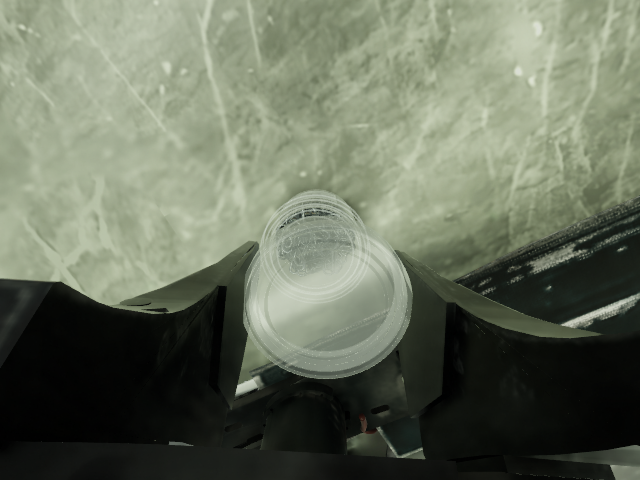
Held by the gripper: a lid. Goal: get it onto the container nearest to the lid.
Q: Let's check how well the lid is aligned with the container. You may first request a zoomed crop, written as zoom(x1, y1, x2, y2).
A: zoom(190, 160, 450, 420)
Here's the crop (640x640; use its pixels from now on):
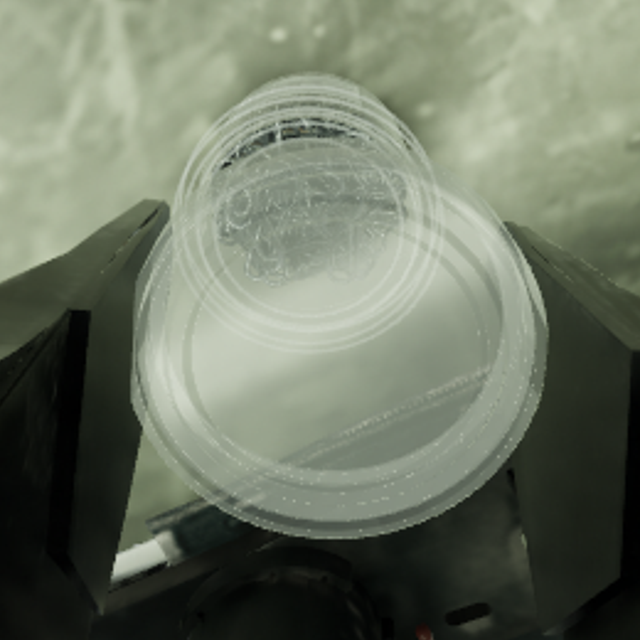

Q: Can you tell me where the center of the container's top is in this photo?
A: [308, 231]

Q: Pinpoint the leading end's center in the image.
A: [334, 325]

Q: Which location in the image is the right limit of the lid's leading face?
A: [528, 325]

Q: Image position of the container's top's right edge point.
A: [421, 232]

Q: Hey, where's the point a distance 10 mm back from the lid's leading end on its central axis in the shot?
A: [335, 357]

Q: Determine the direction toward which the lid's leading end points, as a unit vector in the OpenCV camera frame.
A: [0.00, -0.30, 0.95]

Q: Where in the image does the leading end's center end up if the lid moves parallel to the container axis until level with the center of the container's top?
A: [330, 208]

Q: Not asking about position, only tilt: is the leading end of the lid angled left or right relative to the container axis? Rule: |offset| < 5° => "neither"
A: neither

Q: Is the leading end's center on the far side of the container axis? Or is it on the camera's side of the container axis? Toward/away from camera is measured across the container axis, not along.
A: Camera's side

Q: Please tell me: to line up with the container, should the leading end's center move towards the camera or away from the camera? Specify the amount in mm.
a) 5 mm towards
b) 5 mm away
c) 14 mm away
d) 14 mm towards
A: b

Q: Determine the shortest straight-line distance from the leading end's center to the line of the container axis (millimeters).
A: 7 mm

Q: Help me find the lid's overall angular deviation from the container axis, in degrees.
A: 0°
